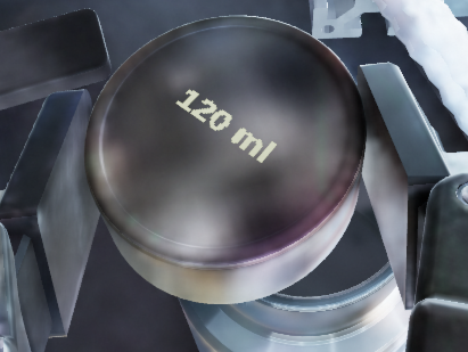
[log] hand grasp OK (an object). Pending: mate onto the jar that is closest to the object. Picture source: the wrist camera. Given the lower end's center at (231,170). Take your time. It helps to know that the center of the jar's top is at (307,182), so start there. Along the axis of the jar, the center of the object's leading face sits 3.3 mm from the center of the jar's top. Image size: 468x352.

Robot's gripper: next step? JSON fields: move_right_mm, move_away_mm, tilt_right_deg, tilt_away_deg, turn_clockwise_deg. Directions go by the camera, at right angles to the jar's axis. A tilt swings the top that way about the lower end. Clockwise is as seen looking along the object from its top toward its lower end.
{"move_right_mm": 14.2, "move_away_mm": -1.4, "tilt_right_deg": 0, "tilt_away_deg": -1, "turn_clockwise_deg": 0}
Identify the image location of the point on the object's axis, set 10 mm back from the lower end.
(227,143)
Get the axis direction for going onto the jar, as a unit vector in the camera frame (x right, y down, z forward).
[0.05, 0.62, 0.78]
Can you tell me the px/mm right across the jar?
5.3
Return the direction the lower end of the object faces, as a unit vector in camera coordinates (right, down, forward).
[0.05, 0.64, 0.77]
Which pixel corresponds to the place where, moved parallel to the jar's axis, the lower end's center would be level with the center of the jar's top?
(232,178)
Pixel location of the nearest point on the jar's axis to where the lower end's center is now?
(307,174)
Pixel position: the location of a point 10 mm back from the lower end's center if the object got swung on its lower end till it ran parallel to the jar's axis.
(228,144)
